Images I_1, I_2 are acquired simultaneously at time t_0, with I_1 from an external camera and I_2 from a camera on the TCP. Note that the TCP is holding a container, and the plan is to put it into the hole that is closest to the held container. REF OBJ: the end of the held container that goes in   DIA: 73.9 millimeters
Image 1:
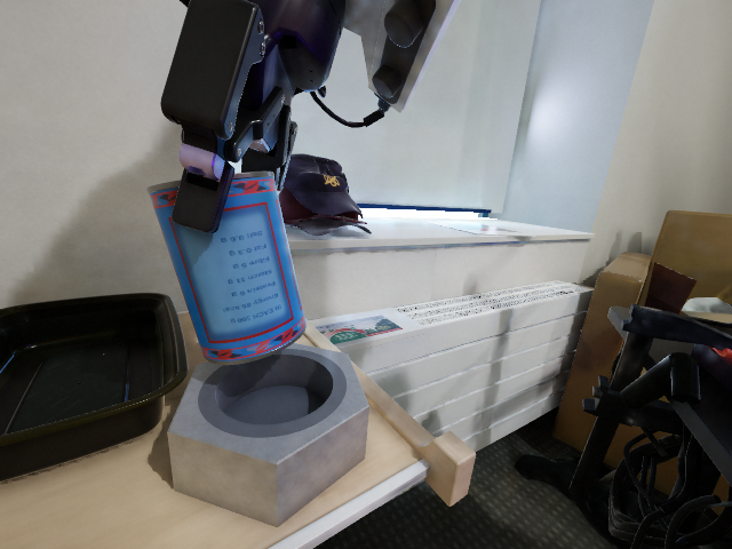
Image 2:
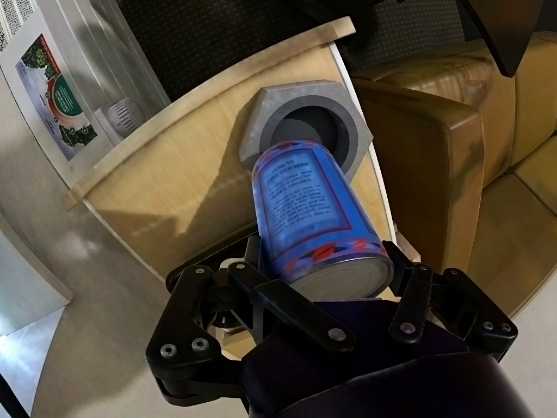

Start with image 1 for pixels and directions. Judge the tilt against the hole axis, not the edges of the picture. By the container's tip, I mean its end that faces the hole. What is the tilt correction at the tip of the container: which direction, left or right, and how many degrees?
Left, 12°
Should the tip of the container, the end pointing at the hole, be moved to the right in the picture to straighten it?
No
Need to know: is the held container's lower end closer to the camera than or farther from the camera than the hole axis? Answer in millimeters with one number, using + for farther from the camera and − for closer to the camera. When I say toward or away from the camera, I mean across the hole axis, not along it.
+25
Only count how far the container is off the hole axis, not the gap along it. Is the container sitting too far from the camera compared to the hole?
Yes
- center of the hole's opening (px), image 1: (277, 383)
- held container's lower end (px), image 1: (257, 336)
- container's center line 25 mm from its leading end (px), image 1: (248, 306)
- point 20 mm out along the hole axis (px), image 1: (276, 358)
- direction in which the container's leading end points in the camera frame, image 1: [0.15, 0.95, 0.28]
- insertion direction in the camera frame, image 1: [-0.07, 0.96, 0.27]
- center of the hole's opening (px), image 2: (311, 147)
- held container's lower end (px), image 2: (294, 175)
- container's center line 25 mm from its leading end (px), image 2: (300, 194)
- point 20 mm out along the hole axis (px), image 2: (318, 154)
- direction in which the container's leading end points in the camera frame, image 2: [-0.17, -0.69, 0.70]
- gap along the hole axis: 25 mm
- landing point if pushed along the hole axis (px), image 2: (288, 165)
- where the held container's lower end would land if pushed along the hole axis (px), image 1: (257, 366)
